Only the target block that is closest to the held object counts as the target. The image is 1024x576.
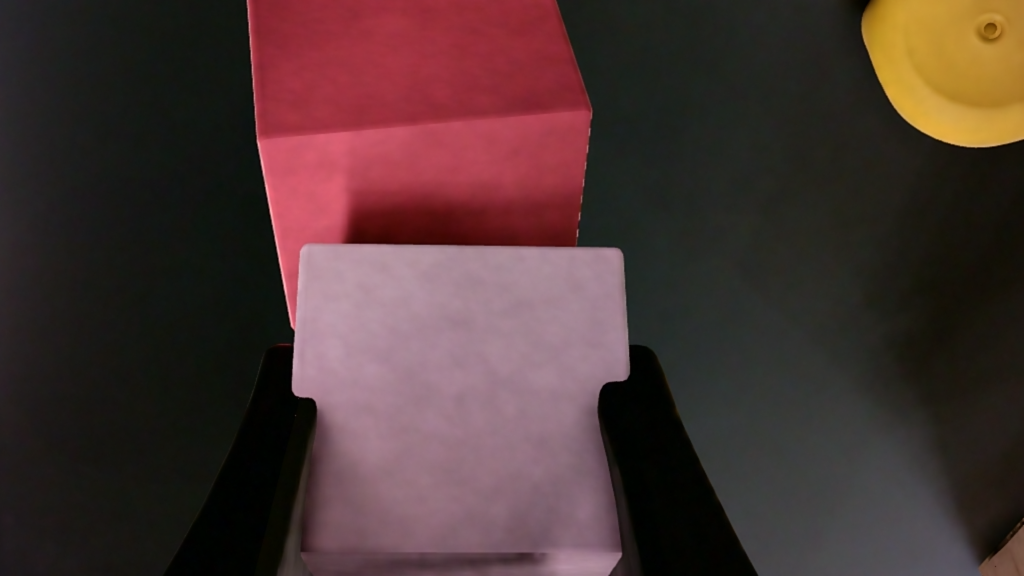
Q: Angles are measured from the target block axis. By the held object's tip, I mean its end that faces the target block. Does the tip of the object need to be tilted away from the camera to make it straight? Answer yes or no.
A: yes
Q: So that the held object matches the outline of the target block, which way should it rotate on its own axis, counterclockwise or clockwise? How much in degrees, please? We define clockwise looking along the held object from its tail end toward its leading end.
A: 0.1° counterclockwise
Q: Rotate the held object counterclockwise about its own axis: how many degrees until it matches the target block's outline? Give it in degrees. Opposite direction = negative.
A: +0.1
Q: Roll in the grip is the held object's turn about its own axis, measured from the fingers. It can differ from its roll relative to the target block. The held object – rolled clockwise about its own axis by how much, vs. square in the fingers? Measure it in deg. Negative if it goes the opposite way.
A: +0.9
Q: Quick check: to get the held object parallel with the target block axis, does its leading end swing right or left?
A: Left
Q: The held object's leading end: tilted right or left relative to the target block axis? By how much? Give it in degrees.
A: 9.7° right
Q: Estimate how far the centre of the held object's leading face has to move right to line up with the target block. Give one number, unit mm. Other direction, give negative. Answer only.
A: -1.6
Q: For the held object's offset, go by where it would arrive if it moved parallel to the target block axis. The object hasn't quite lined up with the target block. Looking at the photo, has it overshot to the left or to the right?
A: It has overshot to the right.
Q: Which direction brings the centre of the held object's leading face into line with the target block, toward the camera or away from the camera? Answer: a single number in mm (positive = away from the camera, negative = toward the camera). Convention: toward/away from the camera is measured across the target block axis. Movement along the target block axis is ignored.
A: -7.3
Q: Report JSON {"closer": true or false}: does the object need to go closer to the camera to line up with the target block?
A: {"closer": true}
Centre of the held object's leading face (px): (459,306)
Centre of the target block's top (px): (432,231)
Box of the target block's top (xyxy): [254, 106, 597, 336]
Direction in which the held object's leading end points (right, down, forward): [-0.02, -0.91, 0.41]
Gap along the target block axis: 6.3 mm
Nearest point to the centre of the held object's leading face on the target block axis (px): (439,272)
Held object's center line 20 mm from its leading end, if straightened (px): (485,449)
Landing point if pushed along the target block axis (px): (451,266)
